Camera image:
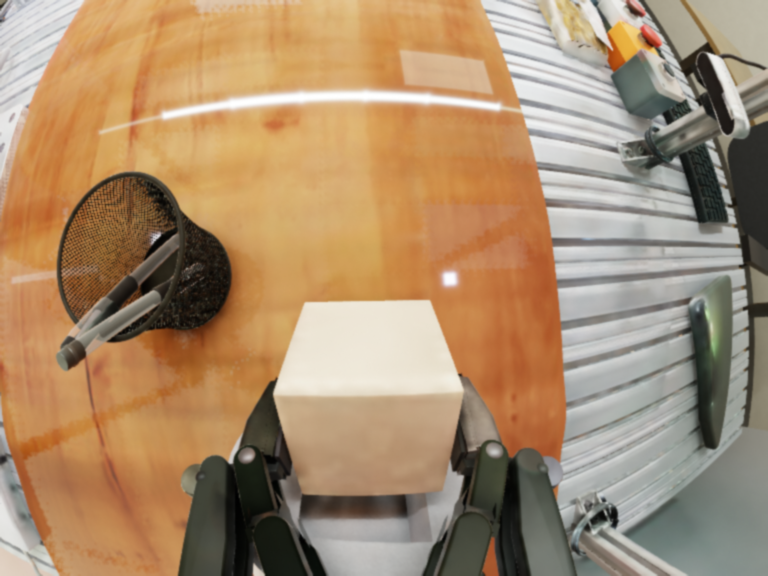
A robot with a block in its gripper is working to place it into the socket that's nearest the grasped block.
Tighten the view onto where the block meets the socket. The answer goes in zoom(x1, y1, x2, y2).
zoom(160, 226, 510, 576)
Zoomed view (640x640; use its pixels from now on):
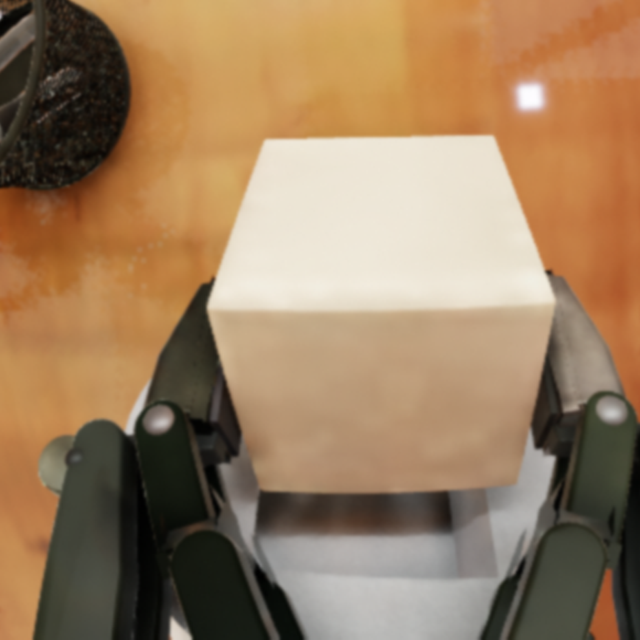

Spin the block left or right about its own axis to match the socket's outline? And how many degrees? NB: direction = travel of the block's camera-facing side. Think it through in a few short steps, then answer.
Across its leading end, its midline runs from [274, 391] to [497, 386]
Matched to the socket, that would run from [274, 392] to [496, 385]
So it's rolled about 1° left
Final answer: right, 1 degree

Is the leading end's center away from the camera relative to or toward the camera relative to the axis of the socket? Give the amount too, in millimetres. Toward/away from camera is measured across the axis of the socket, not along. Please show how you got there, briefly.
Leading end at [385, 391], socket at [375, 467]
Gap along the axis ≈ 18.5 mm
Pushed straight in, it lands at [373, 428]
Its miss has a component of 35.7 px away from the camera
Scale that way ≈ 2.93 px/mm
Offset = 35.7 / 2.93 = 12.2 mm
Final answer: away, 12.2 mm

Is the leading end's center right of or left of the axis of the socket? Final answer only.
left
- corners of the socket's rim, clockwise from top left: [274, 362], [468, 383], [498, 577], [250, 566]
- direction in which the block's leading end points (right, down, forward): [0.00, 0.91, 0.41]
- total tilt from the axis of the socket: 13 degrees
